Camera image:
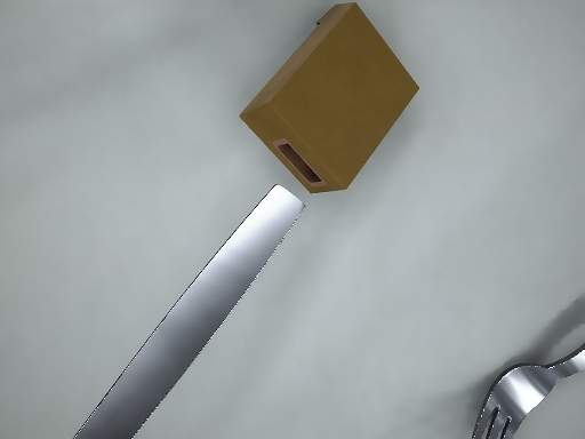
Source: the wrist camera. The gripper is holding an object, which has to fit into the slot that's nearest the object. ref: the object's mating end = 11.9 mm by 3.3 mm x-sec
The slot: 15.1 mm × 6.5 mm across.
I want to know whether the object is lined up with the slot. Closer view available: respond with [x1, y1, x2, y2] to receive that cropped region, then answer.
[160, 60, 430, 330]
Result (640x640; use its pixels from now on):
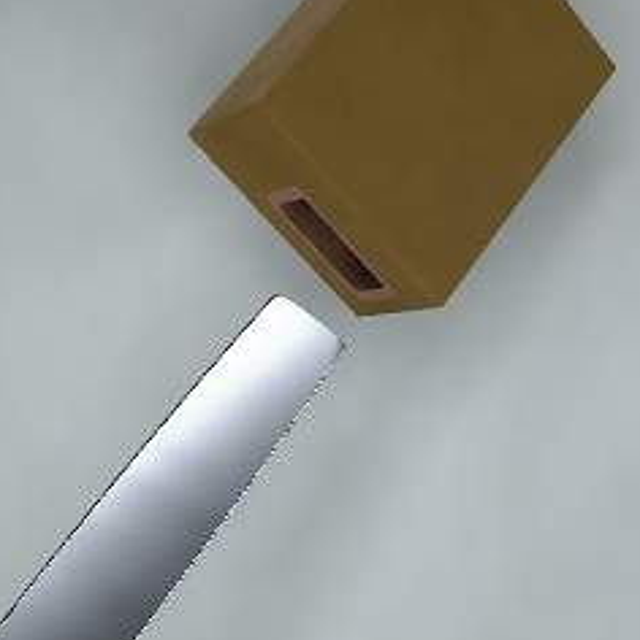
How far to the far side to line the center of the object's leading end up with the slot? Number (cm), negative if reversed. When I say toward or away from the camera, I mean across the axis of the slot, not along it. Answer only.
0.6
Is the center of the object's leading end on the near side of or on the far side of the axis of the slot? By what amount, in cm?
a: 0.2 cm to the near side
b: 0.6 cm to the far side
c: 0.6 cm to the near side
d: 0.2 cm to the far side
c
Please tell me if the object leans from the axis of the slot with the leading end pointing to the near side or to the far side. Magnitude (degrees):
0.5° to the far side
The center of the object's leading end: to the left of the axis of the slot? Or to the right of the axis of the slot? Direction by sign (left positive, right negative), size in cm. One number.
-0.3
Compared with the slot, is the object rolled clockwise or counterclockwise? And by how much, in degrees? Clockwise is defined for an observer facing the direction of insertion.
23.3° counterclockwise
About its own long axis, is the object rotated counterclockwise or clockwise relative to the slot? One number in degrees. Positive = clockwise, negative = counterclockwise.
-23.3
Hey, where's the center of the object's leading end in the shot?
(309, 322)
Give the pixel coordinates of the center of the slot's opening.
(330, 246)
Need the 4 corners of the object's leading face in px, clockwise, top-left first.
(276, 290), (349, 344), (342, 353), (270, 299)
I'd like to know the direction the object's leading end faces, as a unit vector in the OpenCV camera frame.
[0.56, -0.74, 0.37]
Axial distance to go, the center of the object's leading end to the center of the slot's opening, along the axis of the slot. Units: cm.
1.2 cm
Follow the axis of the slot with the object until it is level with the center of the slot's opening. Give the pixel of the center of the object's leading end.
(368, 246)
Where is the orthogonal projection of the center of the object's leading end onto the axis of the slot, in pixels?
(273, 319)
